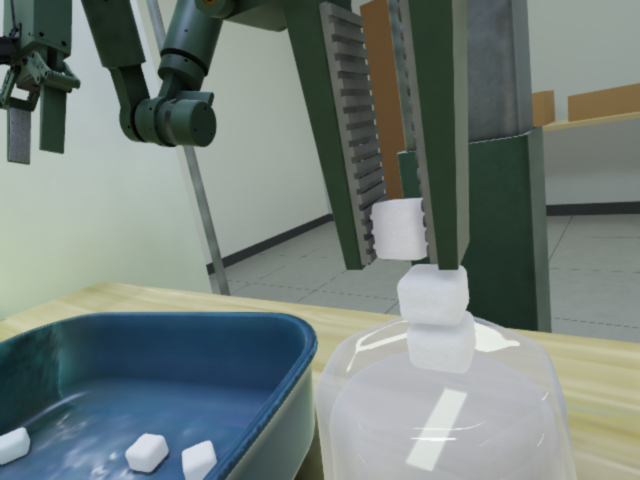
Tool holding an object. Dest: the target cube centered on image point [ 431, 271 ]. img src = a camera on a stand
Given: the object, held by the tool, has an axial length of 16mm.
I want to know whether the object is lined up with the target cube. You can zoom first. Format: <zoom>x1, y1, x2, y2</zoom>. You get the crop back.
<zoom>330, 140, 500, 310</zoom>
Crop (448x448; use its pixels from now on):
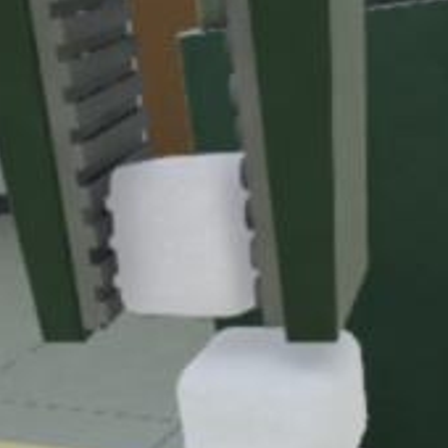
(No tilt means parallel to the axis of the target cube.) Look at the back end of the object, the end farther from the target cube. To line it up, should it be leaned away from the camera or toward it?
Toward it
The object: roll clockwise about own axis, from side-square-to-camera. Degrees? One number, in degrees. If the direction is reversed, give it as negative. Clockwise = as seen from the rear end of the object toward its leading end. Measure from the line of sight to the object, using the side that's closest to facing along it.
+31
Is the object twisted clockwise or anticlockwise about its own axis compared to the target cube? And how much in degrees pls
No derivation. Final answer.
11° clockwise
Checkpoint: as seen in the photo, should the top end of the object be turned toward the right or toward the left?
left
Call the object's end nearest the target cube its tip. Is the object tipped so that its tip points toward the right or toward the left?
Its tip points toward the left.
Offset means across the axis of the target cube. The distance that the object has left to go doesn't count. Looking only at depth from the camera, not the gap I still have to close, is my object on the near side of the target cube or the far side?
It's on the far side.
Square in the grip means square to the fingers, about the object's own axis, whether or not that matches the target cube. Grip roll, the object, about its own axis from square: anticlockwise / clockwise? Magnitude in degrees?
14° clockwise
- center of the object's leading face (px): x=201, y=307
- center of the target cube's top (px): x=266, y=346
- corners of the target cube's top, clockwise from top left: x=219, y=321, x=356, y=321, x=323, y=376, x=173, y=371
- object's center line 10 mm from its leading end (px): x=193, y=216
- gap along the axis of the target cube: 3 mm
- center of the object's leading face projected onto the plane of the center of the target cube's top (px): x=205, y=336
